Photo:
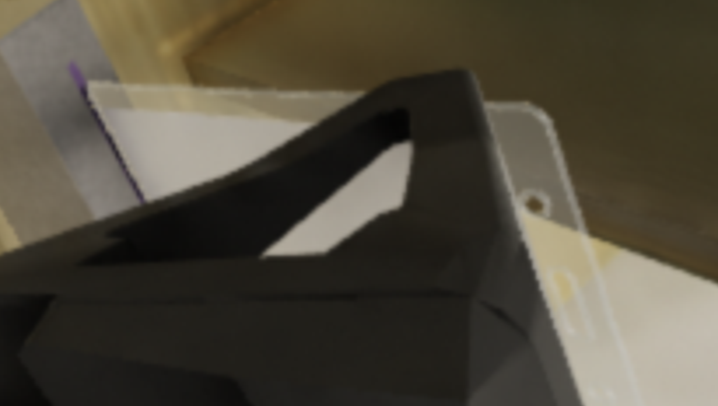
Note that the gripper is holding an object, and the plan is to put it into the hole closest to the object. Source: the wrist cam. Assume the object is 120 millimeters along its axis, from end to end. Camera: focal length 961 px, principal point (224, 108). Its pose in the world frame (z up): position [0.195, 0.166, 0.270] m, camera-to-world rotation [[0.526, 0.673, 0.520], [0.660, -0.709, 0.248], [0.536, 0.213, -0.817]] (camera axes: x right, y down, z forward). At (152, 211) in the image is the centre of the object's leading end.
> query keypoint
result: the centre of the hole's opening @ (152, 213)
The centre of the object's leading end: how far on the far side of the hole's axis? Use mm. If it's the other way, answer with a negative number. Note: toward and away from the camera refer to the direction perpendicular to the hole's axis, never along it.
-3.5

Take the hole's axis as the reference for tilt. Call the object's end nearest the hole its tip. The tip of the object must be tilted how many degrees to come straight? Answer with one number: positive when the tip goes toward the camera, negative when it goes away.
+6°

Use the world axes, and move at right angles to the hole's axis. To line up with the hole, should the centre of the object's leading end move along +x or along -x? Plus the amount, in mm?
+x, 3.1 mm

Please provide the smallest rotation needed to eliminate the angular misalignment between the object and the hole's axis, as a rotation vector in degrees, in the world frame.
[-7, 2, -1]

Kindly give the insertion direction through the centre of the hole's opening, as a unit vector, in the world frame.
[0.00, -0.32, -0.95]

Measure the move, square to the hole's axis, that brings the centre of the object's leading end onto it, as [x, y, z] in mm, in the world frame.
[3.1, 1.5, -0.5]

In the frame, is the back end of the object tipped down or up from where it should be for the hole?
down

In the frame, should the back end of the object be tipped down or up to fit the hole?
up
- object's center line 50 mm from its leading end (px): (291, 241)
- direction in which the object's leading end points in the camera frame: [-0.63, -0.04, 0.77]
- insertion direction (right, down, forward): [-0.72, 0.02, 0.70]
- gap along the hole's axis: 3.8 mm
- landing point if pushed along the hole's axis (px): (141, 211)
